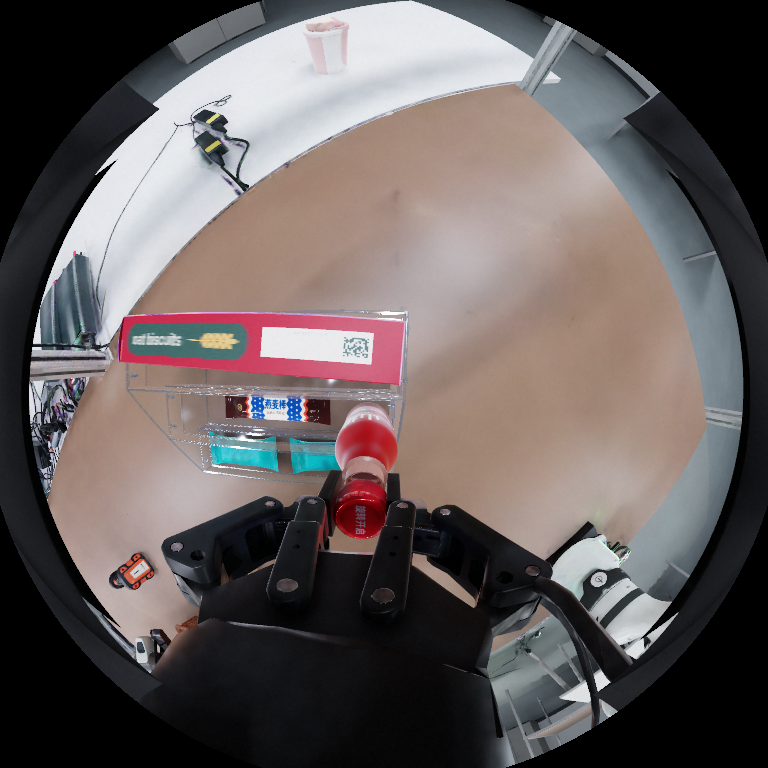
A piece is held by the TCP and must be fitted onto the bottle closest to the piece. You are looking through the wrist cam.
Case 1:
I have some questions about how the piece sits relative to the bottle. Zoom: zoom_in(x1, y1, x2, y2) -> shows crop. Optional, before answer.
zoom_in(310, 440, 410, 540)
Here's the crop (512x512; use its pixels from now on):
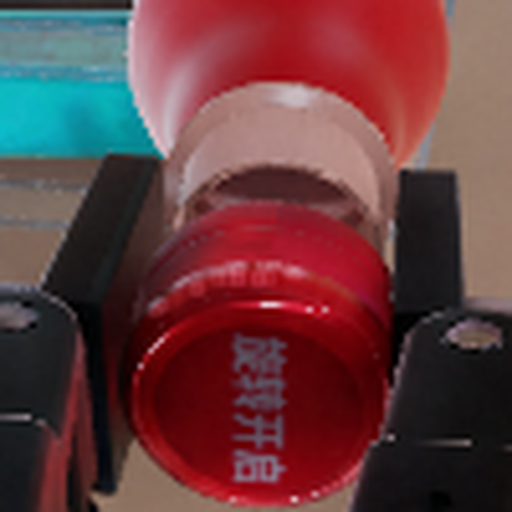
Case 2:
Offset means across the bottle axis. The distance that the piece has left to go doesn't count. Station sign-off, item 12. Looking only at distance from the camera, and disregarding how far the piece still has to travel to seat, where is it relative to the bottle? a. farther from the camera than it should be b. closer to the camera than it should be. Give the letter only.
a
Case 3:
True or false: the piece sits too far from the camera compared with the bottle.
True
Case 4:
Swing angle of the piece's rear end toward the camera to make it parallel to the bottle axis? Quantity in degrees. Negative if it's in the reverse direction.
3
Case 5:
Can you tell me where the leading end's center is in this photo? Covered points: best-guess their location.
(270, 312)
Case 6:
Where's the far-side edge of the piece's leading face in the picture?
(263, 415)
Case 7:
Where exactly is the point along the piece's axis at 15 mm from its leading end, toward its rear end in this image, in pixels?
(261, 387)
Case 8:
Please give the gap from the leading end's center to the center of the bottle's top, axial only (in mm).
4.8 mm
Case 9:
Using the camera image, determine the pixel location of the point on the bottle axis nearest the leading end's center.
(274, 276)
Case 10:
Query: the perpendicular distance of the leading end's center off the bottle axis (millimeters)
4.4 mm
